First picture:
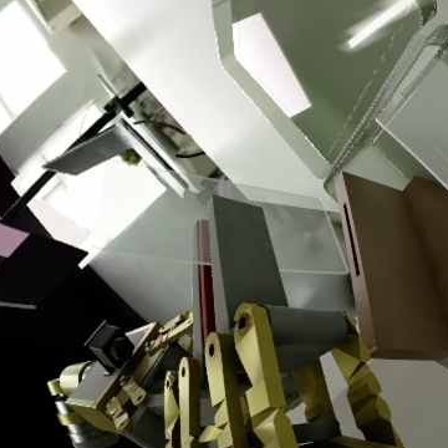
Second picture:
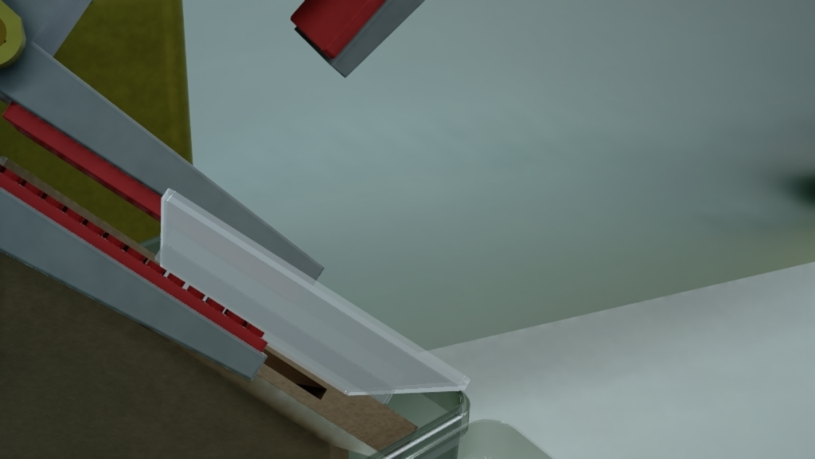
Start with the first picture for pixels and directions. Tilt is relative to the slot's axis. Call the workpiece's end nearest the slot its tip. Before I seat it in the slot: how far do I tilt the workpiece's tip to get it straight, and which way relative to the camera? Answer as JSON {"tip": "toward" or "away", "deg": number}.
{"tip": "toward", "deg": 12}
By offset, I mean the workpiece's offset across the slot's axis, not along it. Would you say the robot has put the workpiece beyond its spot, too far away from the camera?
Yes
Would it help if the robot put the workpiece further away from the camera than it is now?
No
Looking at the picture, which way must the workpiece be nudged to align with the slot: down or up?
Up
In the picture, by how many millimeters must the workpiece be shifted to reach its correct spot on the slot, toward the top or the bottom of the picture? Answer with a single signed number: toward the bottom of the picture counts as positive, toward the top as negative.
-0.6 mm
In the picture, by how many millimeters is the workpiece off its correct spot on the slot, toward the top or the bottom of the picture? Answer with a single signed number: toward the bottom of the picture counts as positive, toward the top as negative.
+0.6 mm
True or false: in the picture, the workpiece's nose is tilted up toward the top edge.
True
